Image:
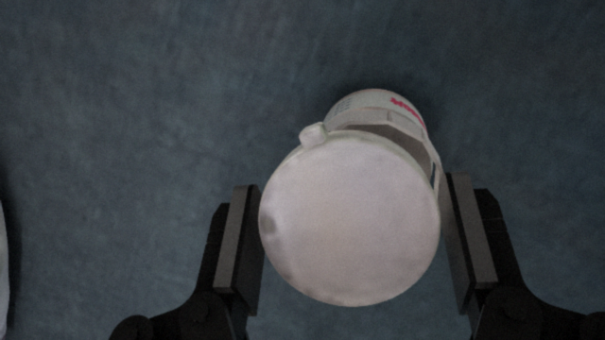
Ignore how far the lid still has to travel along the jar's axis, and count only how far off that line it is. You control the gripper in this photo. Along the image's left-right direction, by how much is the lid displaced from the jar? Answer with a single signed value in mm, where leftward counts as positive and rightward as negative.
+5.7 mm
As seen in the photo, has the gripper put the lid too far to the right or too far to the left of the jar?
It has put it too far to the left.
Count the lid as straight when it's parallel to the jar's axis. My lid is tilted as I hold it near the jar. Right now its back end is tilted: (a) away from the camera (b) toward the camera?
b
